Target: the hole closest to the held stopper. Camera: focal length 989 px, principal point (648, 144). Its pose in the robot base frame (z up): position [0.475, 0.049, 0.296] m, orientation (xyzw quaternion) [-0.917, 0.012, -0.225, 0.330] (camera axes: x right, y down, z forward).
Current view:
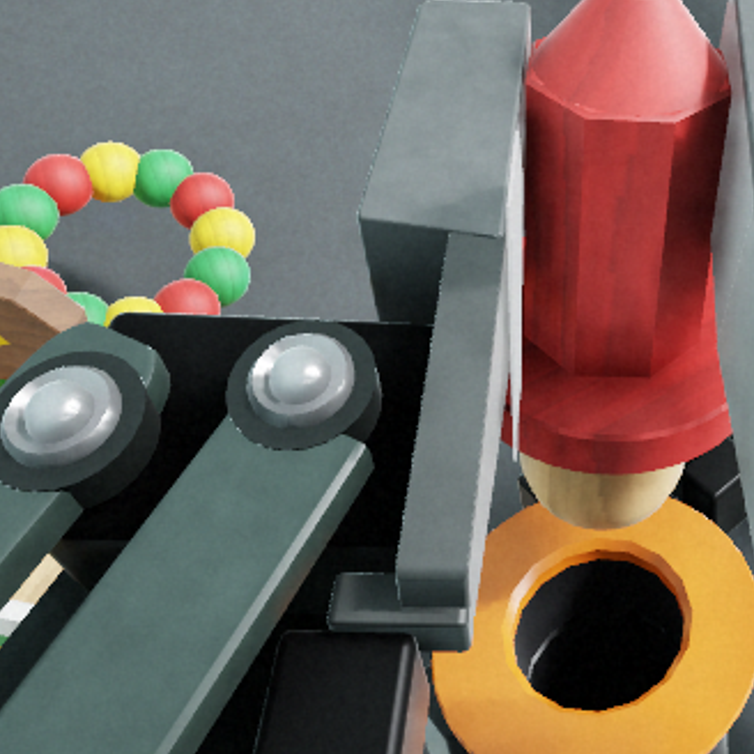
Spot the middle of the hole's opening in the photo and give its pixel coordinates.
(597, 619)
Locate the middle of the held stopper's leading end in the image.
(601, 468)
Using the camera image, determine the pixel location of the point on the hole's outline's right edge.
(684, 603)
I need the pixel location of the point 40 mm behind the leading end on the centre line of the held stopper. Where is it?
(630, 59)
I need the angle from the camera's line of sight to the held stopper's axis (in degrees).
39°
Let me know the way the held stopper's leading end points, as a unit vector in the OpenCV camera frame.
[-0.07, 0.84, 0.54]
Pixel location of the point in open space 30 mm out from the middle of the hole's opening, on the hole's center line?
(558, 353)
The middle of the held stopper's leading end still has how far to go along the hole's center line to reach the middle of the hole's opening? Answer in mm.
8.9 mm
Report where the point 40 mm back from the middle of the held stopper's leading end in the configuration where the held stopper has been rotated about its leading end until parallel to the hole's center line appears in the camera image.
(549, 50)
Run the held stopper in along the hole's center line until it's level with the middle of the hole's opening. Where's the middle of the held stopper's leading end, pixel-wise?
(609, 536)
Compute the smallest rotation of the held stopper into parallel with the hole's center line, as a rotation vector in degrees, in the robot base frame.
[-4, -7, 1]
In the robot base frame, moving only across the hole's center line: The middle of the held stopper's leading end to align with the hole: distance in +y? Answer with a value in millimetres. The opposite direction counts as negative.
-7.4
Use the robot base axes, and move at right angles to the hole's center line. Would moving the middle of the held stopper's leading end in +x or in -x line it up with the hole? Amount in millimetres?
-x, 3.1 mm
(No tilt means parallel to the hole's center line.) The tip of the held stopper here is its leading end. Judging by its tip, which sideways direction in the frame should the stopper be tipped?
Right
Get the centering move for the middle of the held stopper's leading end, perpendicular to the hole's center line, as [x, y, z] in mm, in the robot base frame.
[-3.1, -7.4, 1.8]
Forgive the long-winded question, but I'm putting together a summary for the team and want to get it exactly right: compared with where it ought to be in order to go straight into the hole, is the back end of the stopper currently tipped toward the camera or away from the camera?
Toward
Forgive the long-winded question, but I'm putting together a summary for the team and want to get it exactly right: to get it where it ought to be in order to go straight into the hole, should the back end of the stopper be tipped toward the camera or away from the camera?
Away
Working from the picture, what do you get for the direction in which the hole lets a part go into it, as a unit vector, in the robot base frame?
[0.38, -0.37, -0.85]
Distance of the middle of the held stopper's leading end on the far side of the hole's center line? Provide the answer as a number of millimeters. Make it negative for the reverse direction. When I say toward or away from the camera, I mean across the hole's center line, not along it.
7.9
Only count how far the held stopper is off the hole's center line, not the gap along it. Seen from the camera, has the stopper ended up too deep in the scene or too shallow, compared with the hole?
Too deep
